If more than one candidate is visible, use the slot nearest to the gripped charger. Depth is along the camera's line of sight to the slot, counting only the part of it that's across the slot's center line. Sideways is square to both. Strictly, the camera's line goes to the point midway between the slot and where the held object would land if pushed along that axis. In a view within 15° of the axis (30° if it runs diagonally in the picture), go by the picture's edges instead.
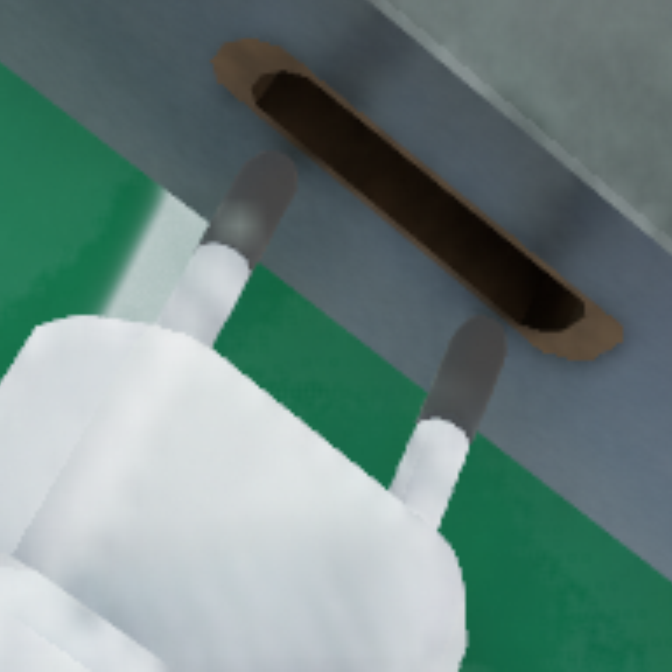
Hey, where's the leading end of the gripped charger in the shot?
(385, 244)

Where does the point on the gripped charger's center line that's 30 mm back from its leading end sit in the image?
(196, 640)

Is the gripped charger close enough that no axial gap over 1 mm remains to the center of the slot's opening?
yes

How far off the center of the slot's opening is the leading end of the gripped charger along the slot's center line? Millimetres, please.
0.6 mm

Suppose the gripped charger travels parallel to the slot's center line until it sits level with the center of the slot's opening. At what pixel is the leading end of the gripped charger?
(389, 236)

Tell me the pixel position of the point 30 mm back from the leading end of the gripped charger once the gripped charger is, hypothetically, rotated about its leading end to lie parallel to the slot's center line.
(123, 663)

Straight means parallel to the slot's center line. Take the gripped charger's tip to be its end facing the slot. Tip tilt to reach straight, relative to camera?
16° toward the camera.

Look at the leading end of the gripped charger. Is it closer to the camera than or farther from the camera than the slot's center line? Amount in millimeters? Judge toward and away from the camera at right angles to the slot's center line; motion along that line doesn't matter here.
farther, 6.8 mm
